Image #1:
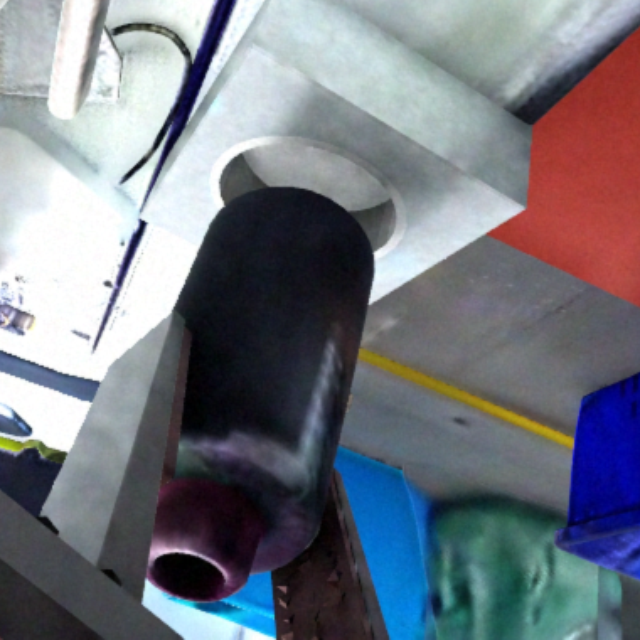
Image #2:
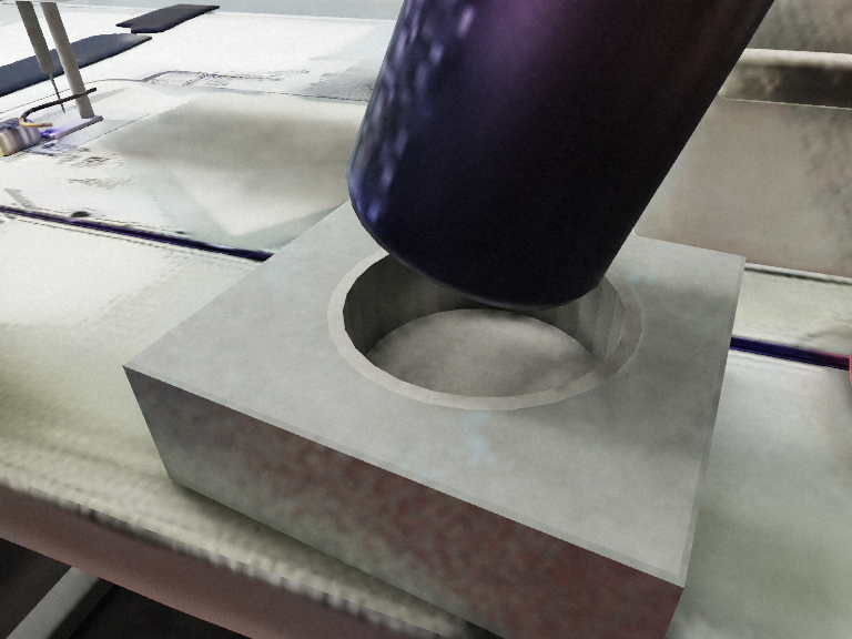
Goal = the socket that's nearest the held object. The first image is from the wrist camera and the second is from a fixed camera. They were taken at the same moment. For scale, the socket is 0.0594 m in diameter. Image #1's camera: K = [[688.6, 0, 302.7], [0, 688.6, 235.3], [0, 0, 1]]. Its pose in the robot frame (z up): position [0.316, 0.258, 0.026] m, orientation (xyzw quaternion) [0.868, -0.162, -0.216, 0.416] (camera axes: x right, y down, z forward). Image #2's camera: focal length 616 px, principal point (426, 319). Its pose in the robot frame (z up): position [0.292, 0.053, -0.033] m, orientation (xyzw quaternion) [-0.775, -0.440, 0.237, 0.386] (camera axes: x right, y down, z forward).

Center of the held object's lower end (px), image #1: (290, 255)
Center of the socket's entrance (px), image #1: (306, 207)
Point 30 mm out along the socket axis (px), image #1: (282, 283)
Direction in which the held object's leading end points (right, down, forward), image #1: [0.16, -0.53, 0.83]
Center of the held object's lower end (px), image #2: (471, 225)
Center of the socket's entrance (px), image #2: (481, 301)
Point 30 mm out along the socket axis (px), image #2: (485, 168)
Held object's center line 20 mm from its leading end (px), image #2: (515, 134)
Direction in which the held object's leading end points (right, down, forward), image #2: [-0.35, 0.72, 0.60]
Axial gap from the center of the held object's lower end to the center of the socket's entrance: 18 mm
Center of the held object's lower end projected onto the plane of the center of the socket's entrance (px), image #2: (470, 299)
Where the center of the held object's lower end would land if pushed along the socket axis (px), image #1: (304, 211)
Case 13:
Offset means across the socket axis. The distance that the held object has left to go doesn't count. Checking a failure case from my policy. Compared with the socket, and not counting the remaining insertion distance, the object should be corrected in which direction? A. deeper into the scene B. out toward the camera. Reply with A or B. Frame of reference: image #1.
B
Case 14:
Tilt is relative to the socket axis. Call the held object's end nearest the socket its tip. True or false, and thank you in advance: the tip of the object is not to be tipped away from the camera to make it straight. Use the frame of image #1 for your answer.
True
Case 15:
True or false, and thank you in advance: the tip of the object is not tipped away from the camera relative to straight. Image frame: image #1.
False
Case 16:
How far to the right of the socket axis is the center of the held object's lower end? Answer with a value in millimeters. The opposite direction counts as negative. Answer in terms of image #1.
0
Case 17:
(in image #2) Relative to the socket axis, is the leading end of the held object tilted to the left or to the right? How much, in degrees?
Left, 22 deg
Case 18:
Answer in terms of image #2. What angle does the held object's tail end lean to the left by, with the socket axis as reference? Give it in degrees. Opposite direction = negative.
-22
